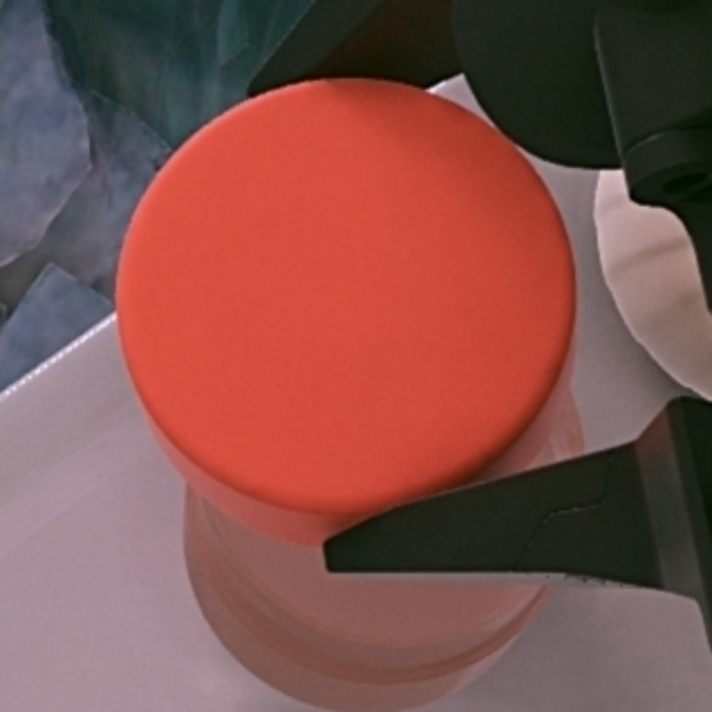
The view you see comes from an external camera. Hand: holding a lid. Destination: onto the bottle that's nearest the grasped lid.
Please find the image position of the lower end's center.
[351, 333]
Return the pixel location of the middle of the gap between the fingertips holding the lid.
[313, 341]
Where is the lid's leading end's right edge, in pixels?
[576, 325]
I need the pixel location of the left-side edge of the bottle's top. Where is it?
[201, 455]
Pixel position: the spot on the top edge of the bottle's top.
[391, 270]
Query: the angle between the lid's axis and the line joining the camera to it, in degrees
18°
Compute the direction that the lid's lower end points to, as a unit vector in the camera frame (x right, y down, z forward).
[0.10, 0.31, 0.94]
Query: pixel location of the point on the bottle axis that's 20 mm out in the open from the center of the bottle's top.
[408, 419]
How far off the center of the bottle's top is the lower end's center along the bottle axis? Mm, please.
Hard to tell from nearly end-on: roughly 2 to 39 mm. A look from the side would help.
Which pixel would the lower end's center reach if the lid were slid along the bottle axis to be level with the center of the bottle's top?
[348, 346]
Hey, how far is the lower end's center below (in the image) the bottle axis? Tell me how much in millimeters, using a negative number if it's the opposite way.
-14.3
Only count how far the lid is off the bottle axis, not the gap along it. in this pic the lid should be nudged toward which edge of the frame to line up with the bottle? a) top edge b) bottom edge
b
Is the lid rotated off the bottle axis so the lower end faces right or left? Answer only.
right
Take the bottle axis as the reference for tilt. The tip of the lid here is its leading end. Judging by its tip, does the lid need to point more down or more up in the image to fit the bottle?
up
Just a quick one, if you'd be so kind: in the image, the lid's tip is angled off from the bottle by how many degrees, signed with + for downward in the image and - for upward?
+3°
